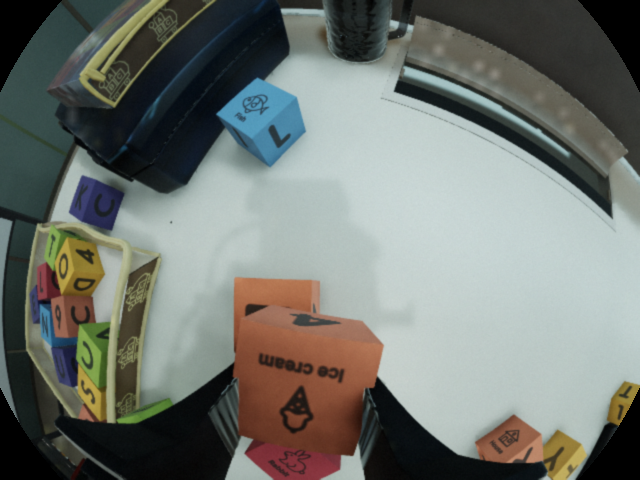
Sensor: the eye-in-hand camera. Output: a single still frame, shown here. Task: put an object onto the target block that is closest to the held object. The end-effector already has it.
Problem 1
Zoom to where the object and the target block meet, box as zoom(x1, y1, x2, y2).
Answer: zoom(170, 190, 460, 480)
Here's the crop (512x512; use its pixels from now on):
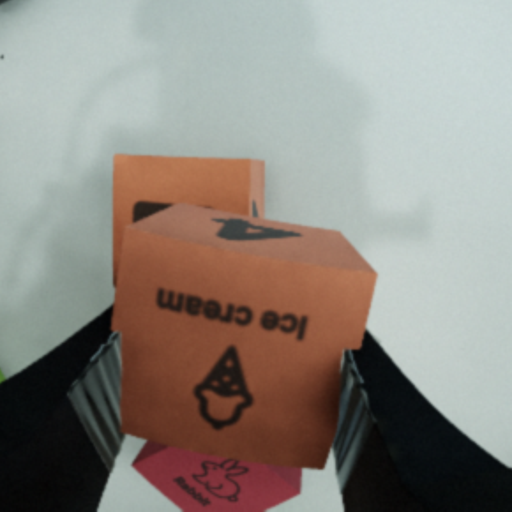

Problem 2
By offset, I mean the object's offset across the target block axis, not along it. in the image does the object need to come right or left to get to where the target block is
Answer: left

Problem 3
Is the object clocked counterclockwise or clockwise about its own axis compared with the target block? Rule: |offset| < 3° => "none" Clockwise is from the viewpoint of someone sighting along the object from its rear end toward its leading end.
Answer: clockwise

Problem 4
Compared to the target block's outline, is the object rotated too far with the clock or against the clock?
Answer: with

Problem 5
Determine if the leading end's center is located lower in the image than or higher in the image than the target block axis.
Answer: lower

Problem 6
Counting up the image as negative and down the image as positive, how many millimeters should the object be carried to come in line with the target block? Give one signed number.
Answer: -18.2 mm

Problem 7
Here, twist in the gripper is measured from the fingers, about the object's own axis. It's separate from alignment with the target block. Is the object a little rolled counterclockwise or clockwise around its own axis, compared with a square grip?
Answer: clockwise

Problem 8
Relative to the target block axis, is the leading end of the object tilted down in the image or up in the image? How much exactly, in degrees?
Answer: up, 1°

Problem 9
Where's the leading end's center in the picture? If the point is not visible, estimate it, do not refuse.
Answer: [245, 294]

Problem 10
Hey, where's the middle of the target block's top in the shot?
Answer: [177, 228]

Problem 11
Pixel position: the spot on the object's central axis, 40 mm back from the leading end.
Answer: [232, 349]

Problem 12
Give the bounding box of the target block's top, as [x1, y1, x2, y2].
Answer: [112, 153, 250, 302]

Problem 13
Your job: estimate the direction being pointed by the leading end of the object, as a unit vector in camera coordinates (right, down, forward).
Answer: [0.02, 0.16, 0.99]

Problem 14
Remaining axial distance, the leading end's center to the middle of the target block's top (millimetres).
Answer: 12.6 mm

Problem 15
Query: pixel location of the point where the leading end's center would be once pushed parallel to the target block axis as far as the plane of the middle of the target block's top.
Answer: [250, 283]
